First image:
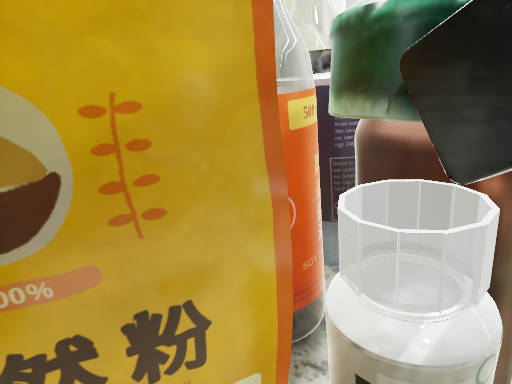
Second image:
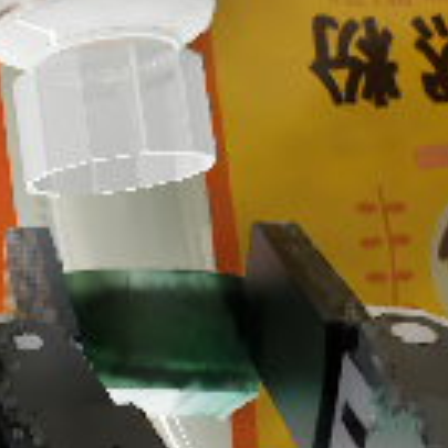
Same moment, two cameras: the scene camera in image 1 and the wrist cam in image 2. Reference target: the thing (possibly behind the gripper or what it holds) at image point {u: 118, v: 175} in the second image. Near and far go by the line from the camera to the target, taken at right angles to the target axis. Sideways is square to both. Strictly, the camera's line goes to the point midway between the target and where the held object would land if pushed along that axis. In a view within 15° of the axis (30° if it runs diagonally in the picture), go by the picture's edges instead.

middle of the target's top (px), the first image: [411, 201]
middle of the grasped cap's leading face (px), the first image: [423, 117]
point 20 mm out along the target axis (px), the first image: [415, 113]
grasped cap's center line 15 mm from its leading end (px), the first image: [432, 40]
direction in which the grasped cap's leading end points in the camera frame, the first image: [0.00, 0.97, 0.26]
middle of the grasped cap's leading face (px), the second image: [134, 281]
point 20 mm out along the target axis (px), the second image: [133, 286]
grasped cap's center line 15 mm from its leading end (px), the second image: [136, 368]
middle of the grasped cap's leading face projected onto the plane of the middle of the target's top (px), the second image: [120, 173]
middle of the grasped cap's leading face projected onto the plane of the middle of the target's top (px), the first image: [418, 203]
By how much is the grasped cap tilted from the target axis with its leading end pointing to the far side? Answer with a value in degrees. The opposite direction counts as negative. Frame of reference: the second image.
1
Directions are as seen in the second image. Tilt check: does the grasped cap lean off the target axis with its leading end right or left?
right
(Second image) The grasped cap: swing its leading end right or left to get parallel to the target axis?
left
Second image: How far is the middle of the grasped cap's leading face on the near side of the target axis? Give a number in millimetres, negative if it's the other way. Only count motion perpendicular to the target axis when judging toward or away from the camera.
2
